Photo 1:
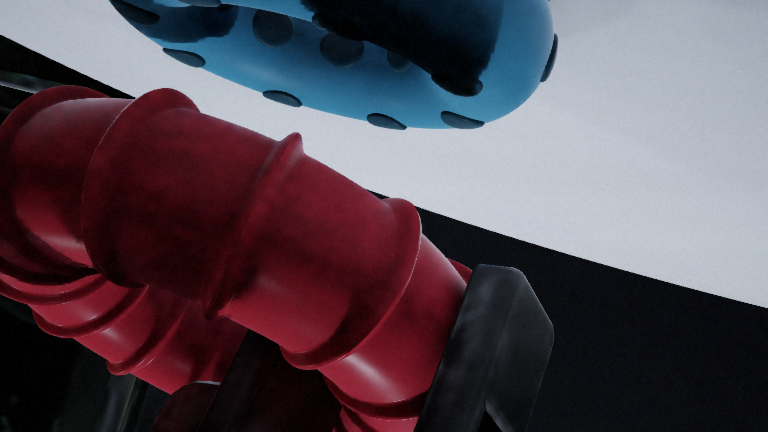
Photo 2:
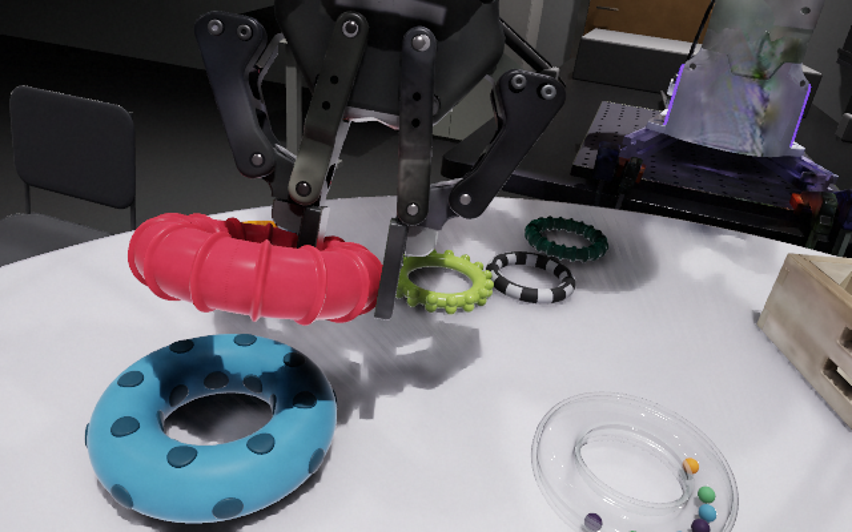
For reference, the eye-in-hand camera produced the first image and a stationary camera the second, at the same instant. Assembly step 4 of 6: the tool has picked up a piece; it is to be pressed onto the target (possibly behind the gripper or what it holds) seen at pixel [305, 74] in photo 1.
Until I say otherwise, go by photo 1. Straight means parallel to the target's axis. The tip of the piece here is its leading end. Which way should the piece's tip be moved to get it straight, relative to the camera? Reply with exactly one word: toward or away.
toward

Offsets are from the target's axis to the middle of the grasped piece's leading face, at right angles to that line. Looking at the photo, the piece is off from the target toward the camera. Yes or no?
Yes

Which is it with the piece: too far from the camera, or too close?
Too close to the camera, 19.7 mm.

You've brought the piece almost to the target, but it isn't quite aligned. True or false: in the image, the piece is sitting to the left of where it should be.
False

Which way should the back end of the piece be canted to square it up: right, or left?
It should be canted right.

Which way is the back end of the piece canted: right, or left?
It's canted left.
